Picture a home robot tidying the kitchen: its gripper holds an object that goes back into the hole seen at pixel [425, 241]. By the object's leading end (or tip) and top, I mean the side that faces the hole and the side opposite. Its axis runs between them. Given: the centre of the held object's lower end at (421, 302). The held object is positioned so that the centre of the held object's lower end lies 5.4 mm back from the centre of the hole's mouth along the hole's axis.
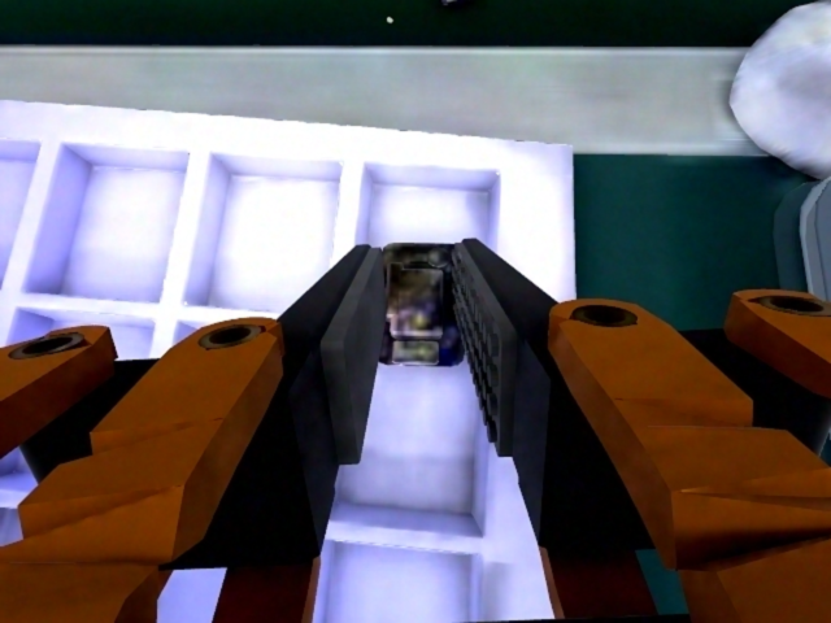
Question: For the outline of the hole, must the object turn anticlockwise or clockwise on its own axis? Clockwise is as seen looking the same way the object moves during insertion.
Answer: clockwise
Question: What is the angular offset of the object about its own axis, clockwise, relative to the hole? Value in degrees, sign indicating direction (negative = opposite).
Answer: -3
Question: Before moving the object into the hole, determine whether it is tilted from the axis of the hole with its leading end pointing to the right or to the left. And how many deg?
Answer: 0°
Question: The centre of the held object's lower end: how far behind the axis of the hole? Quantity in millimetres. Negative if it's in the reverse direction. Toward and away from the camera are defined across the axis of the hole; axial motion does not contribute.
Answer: -22
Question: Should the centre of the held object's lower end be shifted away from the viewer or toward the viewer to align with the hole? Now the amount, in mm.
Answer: away, 22 mm
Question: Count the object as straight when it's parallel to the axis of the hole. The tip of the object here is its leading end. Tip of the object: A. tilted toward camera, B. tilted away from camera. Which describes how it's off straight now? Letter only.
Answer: A
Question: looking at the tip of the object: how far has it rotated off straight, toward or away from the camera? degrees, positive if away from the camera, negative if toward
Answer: -9°
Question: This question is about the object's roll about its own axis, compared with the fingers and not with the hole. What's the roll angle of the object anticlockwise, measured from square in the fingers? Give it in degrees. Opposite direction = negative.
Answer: -5
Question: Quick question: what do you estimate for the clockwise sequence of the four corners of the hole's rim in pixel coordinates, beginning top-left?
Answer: (363, 160), (501, 168), (494, 329), (345, 318)
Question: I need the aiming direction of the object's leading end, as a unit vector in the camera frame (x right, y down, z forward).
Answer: [0.03, 0.33, 0.94]
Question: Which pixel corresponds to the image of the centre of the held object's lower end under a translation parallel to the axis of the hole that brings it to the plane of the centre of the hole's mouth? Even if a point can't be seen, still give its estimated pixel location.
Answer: (421, 305)
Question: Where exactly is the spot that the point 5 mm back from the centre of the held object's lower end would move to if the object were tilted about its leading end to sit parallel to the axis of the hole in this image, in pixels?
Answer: (420, 298)
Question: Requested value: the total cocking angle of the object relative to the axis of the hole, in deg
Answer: 9°
